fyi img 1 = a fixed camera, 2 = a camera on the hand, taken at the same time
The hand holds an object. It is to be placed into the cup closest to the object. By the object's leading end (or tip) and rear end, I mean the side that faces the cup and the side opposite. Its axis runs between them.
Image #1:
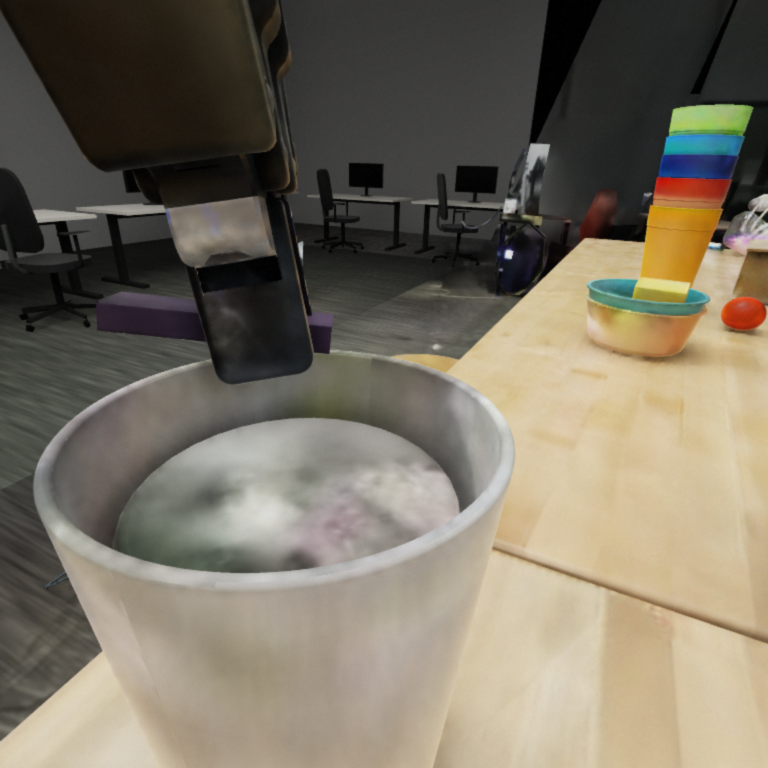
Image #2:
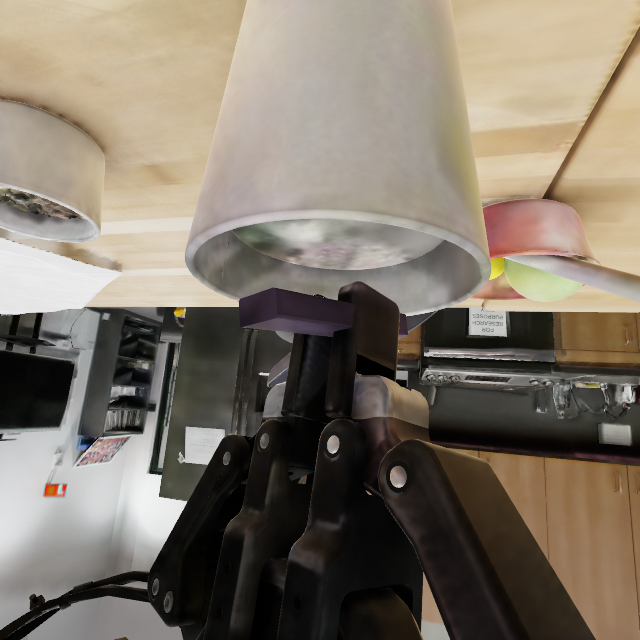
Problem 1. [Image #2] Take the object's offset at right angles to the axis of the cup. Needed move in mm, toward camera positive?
-25 mm

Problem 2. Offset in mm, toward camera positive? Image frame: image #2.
25 mm

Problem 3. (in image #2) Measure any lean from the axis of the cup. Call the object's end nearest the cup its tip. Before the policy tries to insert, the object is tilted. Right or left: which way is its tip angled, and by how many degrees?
Left, 7 degrees

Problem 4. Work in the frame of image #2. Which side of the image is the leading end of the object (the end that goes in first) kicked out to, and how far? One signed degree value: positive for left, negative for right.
7°

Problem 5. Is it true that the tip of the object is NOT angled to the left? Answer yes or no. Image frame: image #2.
no
